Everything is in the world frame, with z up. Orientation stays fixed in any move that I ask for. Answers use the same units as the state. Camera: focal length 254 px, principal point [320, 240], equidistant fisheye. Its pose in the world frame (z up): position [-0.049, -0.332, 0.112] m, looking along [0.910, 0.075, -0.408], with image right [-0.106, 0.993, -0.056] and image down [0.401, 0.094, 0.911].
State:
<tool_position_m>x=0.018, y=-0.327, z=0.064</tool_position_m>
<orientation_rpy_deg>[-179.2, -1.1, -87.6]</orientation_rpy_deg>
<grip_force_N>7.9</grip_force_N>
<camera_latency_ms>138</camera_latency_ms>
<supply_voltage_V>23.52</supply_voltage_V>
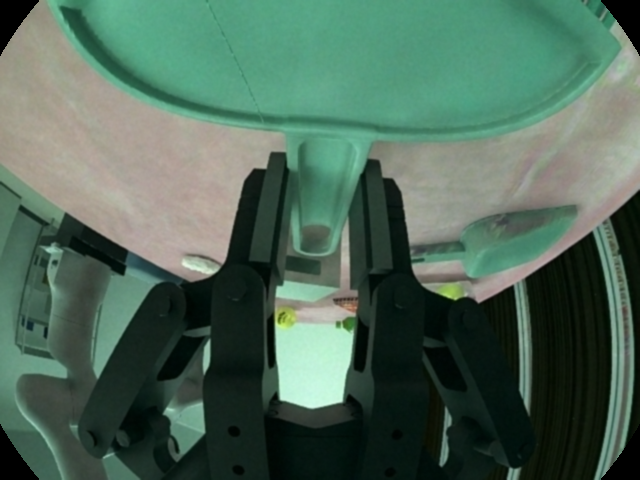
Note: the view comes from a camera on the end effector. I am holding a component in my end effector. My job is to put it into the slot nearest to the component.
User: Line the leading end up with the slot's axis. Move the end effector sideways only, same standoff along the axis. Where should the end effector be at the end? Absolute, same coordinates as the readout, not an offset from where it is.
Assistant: x=0.018, y=-0.327, z=0.067
